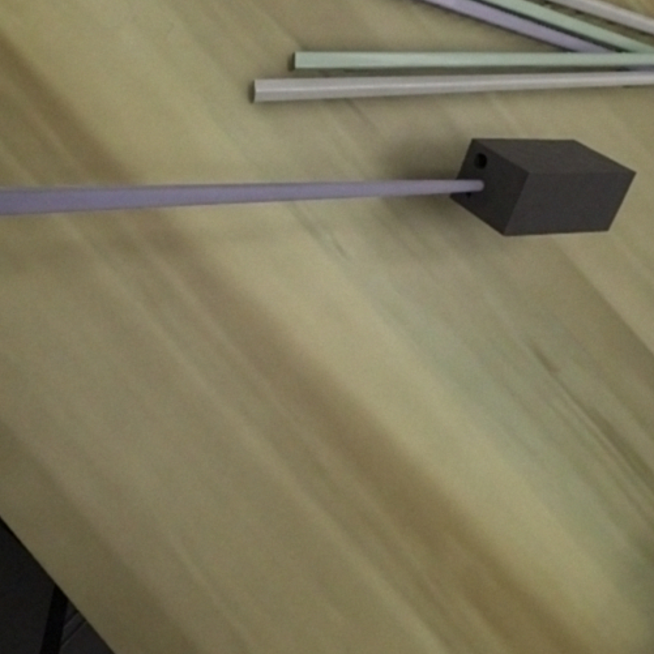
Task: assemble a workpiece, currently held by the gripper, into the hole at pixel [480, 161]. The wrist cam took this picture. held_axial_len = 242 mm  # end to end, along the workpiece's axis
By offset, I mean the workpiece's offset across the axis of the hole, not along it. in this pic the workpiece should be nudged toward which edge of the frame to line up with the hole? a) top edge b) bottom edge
a
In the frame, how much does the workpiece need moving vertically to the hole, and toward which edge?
8.7 mm, toward the top edge
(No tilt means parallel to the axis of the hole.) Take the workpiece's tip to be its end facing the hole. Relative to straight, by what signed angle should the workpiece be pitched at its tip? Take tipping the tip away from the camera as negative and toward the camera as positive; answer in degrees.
+3°
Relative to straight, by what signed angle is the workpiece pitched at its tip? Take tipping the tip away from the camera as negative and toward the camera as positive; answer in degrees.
-3°
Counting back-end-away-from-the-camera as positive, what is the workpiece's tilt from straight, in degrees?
-3 degrees
